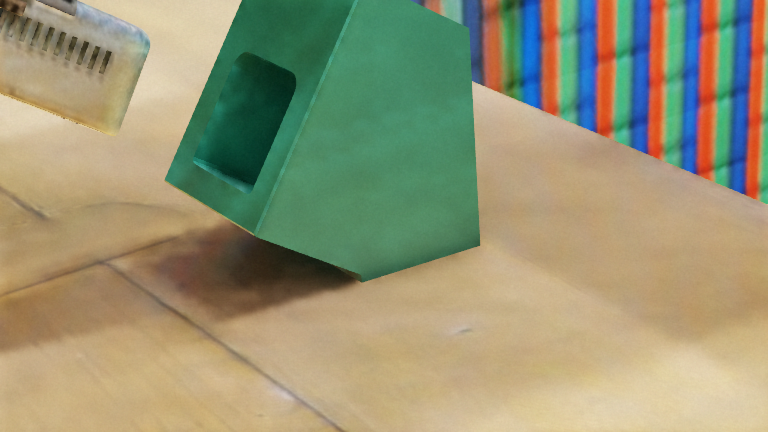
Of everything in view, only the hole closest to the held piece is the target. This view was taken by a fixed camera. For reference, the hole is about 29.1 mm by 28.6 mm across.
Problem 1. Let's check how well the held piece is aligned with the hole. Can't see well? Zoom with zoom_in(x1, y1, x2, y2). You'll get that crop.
zoom_in(0, 0, 400, 400)
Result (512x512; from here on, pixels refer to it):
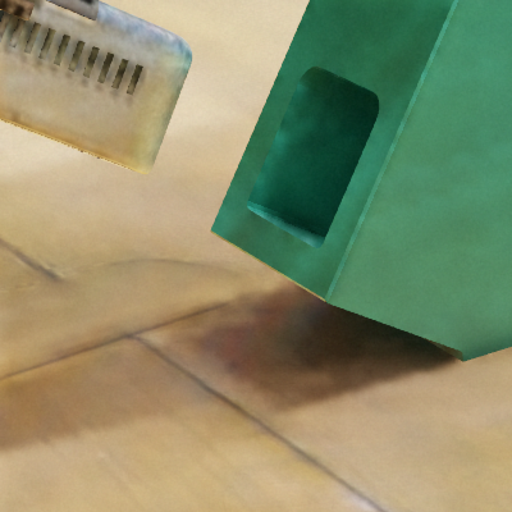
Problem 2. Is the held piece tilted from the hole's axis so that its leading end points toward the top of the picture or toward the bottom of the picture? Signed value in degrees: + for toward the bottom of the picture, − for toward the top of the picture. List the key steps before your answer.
Leading end at (164, 110)
30 mm back along its center line: (15, 50)
If it were straight, that would be at (14, 50)
The difference has a component of 1.0 px toward the top of the picture
At about 6.09 px/mm, that's 1.0 / 6.09 = 0.2 mm
Its rear end leans asin(0.2 / 30) = 0° that way
Answer: 0
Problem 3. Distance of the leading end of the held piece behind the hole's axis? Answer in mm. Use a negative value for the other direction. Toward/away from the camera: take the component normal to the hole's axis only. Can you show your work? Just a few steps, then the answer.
Leading end at (164, 110), hole at (313, 154)
Gap along the axis ≈ 31.8 mm
Pushed straight in, it lands at (310, 168)
Its miss has a component of 2.3 px toward the viewer
Scale that way ≈ 3.03 px/mm
Offset = 2.3 / 3.03 = 0.8 mm
Answer: -0.8
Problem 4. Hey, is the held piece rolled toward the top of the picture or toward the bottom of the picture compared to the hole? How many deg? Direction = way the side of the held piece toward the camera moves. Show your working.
Across its leading end, its midline runs from (140, 173) to (188, 47)
Matched to the hole, that would run from (137, 172) to (191, 48)
So it's rolled about 6° toward the top of the picture
Answer: 6 degrees up
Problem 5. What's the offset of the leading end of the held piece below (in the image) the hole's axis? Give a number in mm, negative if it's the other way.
2.5
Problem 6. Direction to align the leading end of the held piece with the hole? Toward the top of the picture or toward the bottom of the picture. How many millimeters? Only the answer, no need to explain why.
2.5 mm up
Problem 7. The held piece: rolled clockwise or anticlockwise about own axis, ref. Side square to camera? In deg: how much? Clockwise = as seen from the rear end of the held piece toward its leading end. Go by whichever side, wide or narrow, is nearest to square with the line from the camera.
3 degrees anticlockwise
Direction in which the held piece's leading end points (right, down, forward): [0.74, 0.29, 0.61]
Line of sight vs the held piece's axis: 60 degrees
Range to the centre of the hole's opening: 48.5 cm
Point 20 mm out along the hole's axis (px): (223, 117)
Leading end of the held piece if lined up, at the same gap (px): (167, 95)
